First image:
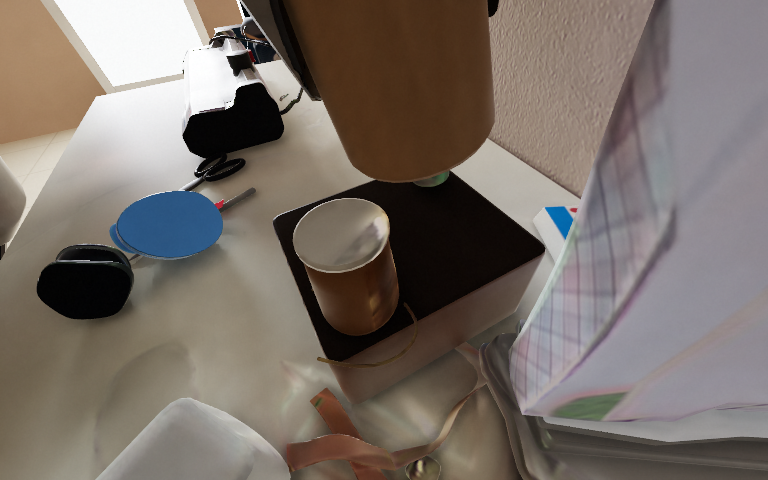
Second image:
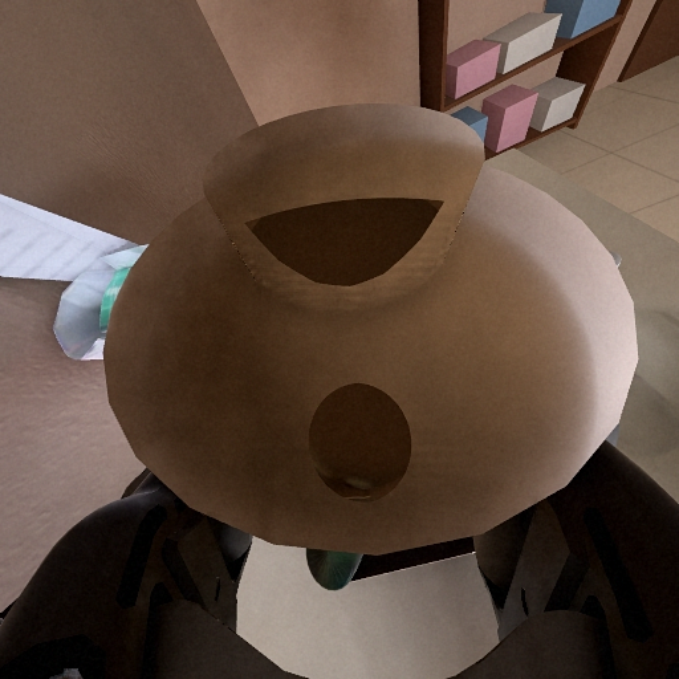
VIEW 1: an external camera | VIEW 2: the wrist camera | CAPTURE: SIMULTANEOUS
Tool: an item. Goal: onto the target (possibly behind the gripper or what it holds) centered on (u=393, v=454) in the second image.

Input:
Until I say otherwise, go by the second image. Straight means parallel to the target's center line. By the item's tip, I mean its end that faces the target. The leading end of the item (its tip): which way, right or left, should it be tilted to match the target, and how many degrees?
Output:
Right, 14°
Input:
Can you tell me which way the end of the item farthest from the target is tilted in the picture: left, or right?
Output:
Right
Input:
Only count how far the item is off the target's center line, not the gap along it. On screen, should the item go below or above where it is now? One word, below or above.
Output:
below
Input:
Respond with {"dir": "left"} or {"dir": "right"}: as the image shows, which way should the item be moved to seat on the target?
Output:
{"dir": "right"}
